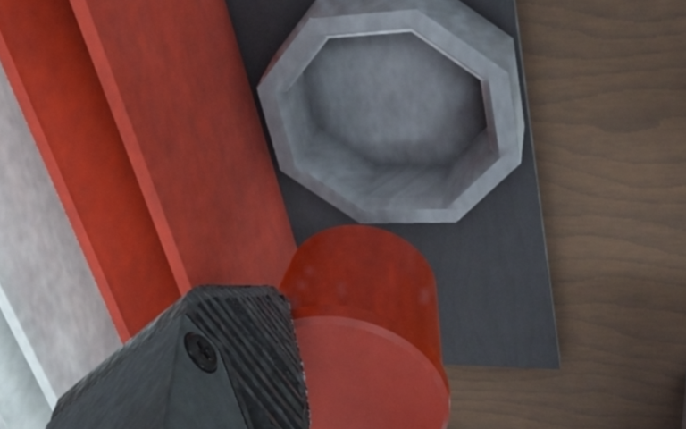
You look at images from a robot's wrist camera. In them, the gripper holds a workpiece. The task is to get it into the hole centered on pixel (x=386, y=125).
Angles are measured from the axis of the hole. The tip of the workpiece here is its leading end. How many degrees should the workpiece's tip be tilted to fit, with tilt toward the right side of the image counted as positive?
4°
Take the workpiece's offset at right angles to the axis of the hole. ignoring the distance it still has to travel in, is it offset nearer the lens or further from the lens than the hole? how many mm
further from the lens, 29 mm
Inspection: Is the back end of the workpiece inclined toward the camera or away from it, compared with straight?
The back end is inclined 6° toward the camera.
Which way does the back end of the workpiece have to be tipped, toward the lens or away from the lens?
Away from the lens
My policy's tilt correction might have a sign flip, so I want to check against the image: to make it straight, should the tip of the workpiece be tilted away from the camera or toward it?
The tip should be tilted toward the camera.
